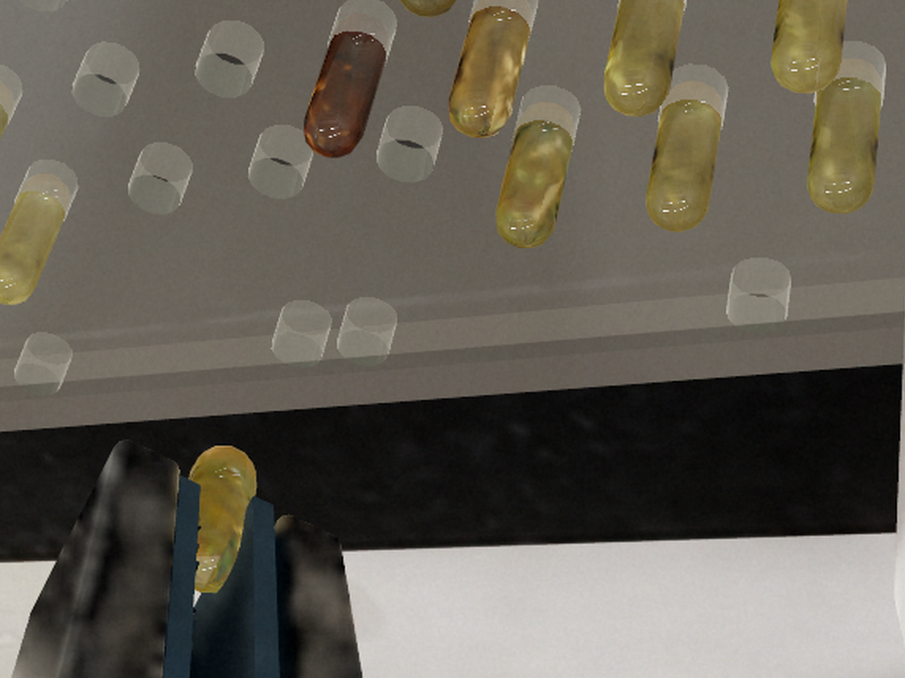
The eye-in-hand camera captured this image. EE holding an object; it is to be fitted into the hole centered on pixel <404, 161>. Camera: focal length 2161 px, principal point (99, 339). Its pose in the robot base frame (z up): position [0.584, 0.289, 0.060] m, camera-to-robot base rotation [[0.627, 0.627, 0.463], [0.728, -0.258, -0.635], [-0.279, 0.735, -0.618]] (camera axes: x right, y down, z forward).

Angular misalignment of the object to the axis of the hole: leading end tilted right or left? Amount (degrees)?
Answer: left, 4°
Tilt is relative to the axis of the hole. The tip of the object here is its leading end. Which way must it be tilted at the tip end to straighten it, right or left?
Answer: right
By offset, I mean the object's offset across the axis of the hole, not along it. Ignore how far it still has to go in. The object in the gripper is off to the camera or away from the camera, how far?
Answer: To the camera, 5.4 mm.
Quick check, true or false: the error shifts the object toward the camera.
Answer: True
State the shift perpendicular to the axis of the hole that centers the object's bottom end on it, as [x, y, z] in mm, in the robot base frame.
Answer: [9.8, 1.8, 0.0]
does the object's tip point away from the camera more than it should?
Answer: yes
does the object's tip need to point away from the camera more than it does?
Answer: no
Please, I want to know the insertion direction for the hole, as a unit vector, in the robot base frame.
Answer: [0.00, 0.00, -1.00]
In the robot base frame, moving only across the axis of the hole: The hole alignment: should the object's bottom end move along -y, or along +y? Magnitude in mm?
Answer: +y, 1.8 mm
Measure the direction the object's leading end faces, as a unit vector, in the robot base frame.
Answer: [0.22, -0.33, -0.92]
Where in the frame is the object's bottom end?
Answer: (226, 461)
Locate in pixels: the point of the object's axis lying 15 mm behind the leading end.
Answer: (210, 548)
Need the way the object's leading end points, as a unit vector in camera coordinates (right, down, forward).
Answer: [0.15, -0.45, 0.88]
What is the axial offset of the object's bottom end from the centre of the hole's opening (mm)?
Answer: 49.4 mm
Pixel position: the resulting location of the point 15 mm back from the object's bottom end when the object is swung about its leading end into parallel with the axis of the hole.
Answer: (185, 592)
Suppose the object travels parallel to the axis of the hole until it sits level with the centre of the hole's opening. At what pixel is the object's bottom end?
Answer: (339, 105)
